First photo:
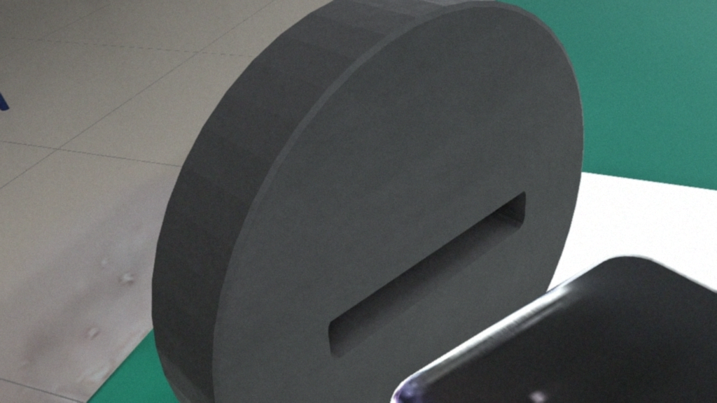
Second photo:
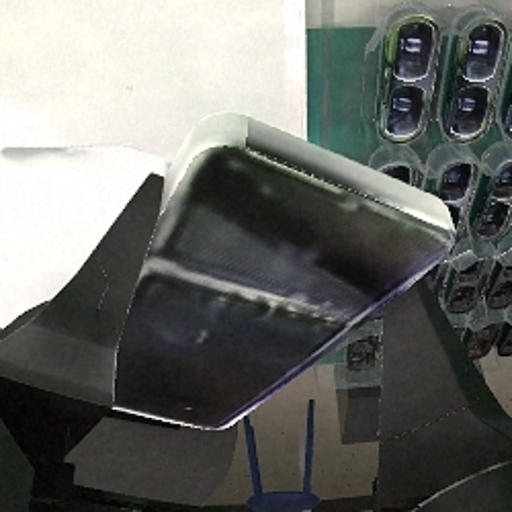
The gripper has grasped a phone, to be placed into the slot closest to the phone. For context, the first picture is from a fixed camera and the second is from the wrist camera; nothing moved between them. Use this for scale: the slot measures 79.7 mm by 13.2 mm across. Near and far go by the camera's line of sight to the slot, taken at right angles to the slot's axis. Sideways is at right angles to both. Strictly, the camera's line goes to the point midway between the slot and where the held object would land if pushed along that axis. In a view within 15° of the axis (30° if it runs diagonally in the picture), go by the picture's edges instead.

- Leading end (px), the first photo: (509, 329)
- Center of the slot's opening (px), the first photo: (438, 268)
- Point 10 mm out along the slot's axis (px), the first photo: (466, 284)
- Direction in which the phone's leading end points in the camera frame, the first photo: [-0.58, -0.39, 0.72]
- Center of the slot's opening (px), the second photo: (108, 405)
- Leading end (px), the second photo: (146, 406)
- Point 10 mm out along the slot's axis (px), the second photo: (110, 399)
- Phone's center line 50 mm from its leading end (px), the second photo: (182, 366)
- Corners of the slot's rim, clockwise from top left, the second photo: (37, 378), (181, 407), (180, 429), (32, 400)
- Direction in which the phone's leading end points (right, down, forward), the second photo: [-0.50, 0.64, 0.58]
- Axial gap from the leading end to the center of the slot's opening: 35.4 mm
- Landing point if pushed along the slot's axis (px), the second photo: (135, 429)
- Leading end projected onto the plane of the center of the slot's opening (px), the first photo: (396, 264)

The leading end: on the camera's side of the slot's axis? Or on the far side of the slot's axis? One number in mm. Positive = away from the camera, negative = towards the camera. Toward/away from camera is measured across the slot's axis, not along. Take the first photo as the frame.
-18.4

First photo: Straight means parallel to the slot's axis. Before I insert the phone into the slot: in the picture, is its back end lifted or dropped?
Dropped

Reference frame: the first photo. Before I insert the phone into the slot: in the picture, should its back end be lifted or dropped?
Lifted

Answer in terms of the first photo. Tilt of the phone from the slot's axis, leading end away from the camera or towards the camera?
Away

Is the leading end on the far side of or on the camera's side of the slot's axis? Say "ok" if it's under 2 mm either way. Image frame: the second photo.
Camera's side
